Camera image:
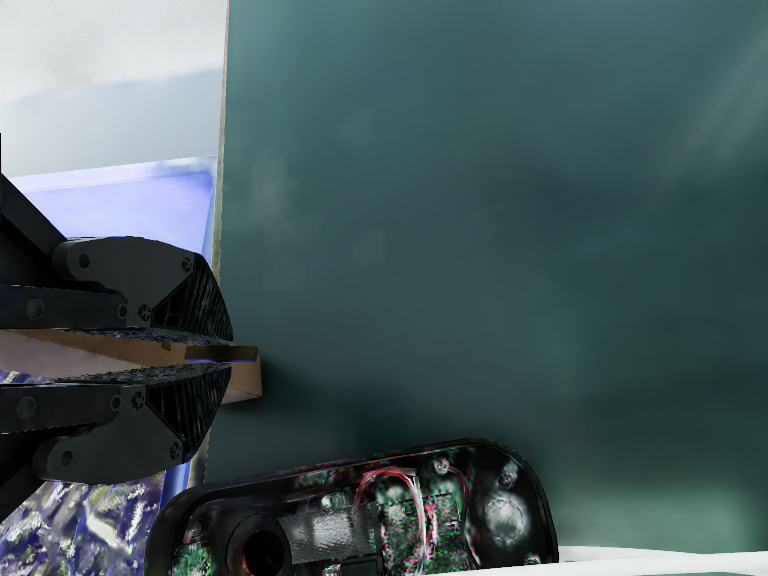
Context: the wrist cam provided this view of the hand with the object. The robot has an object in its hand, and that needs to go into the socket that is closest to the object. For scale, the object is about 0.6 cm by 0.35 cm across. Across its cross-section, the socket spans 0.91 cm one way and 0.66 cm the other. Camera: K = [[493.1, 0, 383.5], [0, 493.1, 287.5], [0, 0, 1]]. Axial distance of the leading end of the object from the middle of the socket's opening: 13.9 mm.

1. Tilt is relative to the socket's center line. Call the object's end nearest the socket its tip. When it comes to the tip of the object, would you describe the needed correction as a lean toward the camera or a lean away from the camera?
Toward

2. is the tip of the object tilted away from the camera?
yes

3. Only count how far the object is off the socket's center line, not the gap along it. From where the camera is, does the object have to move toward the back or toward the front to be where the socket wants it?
back

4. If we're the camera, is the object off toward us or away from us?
toward us
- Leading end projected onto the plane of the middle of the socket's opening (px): (156, 359)

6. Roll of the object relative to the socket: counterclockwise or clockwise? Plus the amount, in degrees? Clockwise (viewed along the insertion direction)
Can't tell exactly from this view: somewhere between 14° clockwise and 15° counterclockwise. I'd look again from closer, or from another side.

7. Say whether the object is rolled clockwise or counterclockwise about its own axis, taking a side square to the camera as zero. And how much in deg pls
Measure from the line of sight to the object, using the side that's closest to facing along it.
Unclear from this view: probably between 26° clockwise and 3° counterclockwise. I'd look again from closer, or from another side.
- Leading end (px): (187, 353)

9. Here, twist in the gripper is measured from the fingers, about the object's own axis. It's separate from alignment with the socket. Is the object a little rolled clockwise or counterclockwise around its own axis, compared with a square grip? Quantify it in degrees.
Can't tell exactly from this view: somewhere between 33° clockwise and 4° clockwise. I'd look again from closer, or from another side.

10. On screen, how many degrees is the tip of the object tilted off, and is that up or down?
11°, up
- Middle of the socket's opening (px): (166, 339)
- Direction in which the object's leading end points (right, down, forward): [-0.98, 0.01, 0.19]
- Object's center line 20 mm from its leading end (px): (232, 353)
